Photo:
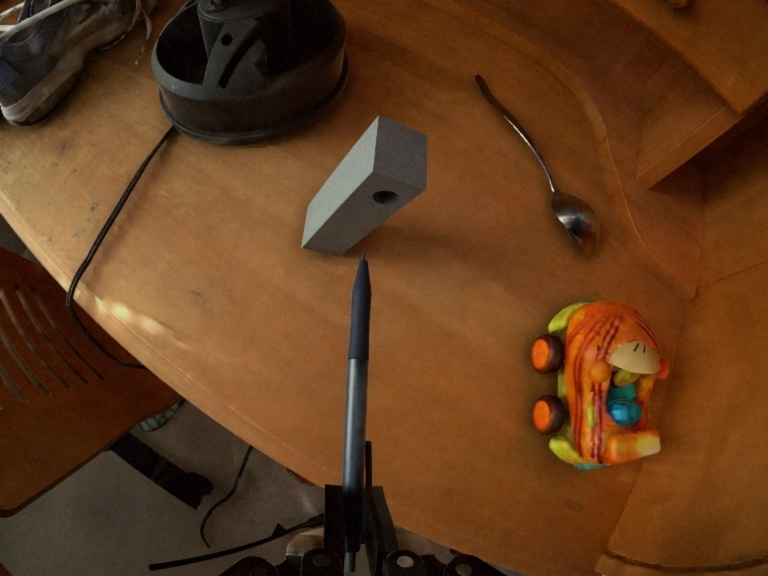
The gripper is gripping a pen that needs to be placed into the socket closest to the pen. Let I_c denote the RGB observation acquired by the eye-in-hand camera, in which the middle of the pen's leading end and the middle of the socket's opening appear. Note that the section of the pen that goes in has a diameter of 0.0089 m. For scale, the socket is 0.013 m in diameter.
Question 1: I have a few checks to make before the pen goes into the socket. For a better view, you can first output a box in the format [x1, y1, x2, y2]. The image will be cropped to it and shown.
[260, 90, 450, 280]
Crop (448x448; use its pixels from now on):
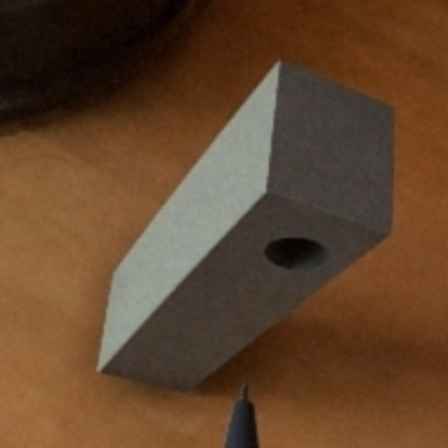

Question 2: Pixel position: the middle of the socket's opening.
[296, 254]

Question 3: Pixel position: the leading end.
[245, 381]

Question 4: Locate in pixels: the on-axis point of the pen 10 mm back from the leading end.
[242, 428]

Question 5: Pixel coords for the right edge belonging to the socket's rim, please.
[328, 257]

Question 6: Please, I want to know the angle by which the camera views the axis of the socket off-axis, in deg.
60°

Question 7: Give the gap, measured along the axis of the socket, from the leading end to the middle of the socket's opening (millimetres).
25.8 mm

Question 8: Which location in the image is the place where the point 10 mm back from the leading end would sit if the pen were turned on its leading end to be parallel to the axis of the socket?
[240, 430]

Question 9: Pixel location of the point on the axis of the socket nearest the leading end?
[287, 372]

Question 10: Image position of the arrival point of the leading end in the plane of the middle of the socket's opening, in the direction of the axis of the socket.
[256, 267]

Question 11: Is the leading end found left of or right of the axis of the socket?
left

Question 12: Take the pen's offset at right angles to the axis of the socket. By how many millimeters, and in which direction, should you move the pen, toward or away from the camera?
6.9 mm toward the camera

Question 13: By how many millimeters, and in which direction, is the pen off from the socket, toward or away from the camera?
6.9 mm away from the camera

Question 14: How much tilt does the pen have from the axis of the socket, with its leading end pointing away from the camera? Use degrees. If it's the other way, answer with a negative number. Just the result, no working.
4

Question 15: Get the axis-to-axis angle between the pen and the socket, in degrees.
4°
